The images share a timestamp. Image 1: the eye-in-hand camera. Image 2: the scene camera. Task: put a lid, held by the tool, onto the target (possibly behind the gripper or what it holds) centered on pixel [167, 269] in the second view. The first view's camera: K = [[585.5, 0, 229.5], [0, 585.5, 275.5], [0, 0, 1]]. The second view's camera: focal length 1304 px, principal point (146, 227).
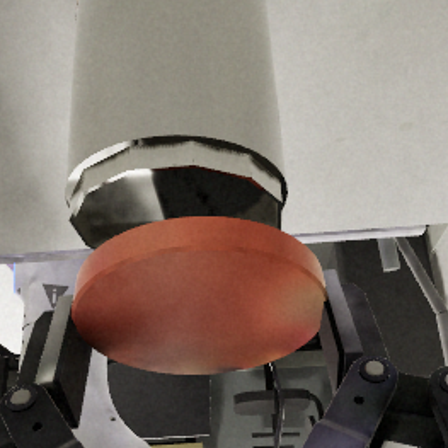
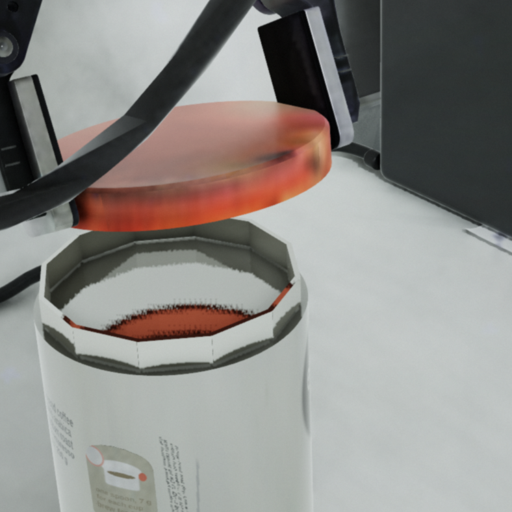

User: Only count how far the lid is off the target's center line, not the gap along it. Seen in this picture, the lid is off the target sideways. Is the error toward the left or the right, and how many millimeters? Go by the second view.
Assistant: Toward the right, 5.7 mm
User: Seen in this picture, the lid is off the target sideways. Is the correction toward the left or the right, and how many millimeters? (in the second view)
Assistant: Toward the left, 5.7 mm
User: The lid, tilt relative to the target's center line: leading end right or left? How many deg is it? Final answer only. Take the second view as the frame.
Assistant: right, 4 degrees
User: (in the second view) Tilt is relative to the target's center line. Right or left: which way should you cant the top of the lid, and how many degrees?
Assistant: Right, 4 degrees
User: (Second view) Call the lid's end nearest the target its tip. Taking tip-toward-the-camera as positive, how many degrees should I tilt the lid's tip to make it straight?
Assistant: -9 degrees
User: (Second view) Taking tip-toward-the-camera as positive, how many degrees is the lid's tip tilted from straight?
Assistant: 9 degrees
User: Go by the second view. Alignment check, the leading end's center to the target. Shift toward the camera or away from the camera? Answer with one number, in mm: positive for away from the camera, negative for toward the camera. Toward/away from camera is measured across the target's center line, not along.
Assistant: -2.8
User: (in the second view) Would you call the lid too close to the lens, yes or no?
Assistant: No
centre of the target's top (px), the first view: (178, 225)
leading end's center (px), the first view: (201, 293)
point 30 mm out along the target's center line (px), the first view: (181, 311)
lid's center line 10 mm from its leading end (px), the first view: (202, 322)
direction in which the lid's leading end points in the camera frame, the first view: [-0.06, -0.83, 0.55]
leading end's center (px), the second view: (183, 179)
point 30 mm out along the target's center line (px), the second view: (159, 166)
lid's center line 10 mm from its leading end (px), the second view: (177, 142)
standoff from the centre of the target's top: 24.4 mm
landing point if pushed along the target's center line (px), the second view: (189, 262)
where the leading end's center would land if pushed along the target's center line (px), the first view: (198, 224)
